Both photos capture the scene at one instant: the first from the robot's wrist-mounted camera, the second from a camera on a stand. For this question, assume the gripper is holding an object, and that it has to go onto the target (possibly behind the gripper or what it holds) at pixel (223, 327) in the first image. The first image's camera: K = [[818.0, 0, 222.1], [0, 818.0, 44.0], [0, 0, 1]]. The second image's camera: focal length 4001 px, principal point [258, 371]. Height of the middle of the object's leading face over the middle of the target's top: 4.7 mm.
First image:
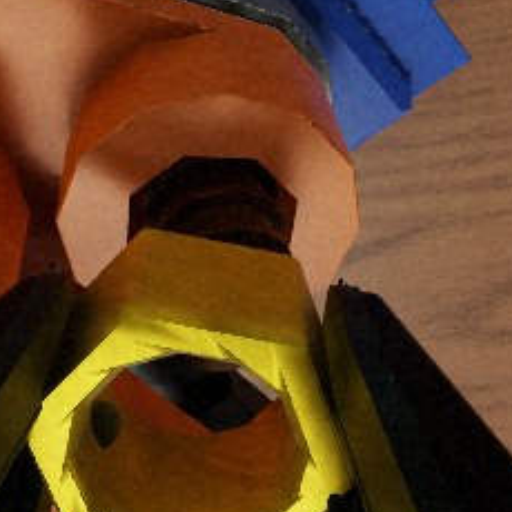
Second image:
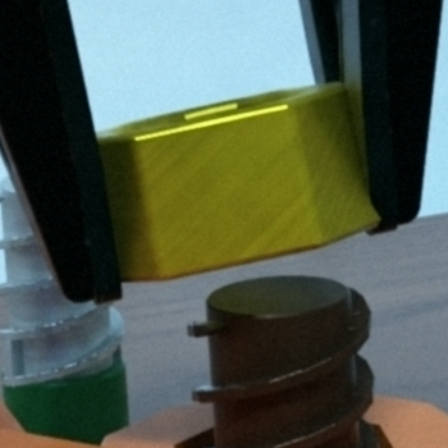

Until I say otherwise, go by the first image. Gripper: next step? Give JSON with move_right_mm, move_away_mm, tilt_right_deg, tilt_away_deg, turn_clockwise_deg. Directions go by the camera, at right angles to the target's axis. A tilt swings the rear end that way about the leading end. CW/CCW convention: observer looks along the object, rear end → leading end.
{"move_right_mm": 3.6, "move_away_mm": 1.5, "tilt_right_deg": 5, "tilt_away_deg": 12, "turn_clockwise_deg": 0}
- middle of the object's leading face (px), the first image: [195, 352]
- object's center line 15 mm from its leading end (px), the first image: [187, 448]
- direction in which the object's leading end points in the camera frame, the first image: [0.02, -0.27, 0.96]
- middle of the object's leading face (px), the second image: [240, 253]
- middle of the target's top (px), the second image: [277, 294]
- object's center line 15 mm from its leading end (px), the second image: [212, 119]
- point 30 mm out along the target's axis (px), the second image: [262, 26]
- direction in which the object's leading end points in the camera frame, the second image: [0.21, 0.97, 0.12]
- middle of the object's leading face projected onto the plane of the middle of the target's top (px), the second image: [242, 295]
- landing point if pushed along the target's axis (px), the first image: [193, 321]
